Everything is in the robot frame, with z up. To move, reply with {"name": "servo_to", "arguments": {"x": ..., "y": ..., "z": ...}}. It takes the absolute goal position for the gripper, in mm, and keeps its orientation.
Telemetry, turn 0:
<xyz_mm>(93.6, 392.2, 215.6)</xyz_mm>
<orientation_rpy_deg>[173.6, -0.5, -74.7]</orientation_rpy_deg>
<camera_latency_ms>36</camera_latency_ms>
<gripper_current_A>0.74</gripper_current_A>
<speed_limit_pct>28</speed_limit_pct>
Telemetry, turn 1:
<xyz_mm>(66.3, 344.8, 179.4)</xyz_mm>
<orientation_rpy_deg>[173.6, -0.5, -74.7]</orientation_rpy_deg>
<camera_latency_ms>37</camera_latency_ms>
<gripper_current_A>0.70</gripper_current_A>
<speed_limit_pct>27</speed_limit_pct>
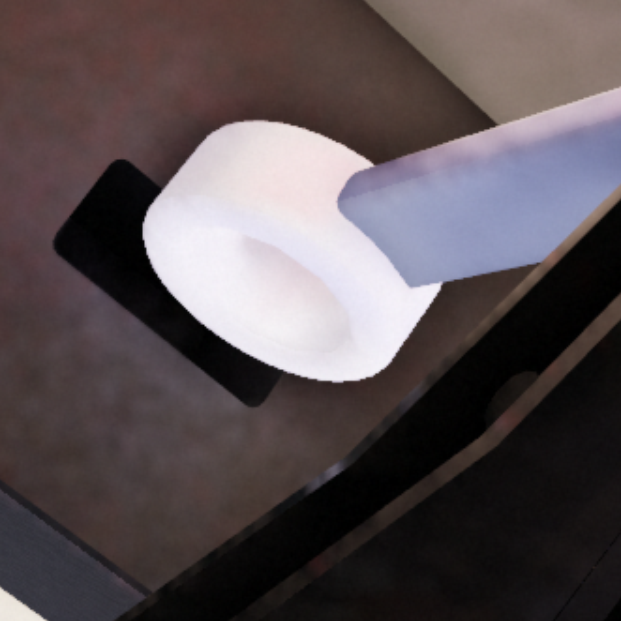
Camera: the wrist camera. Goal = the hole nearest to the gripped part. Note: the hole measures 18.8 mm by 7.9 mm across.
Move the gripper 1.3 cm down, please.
{"name": "servo_to", "arguments": {"x": 66.3, "y": 344.8, "z": 166.4}}
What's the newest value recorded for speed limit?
27%
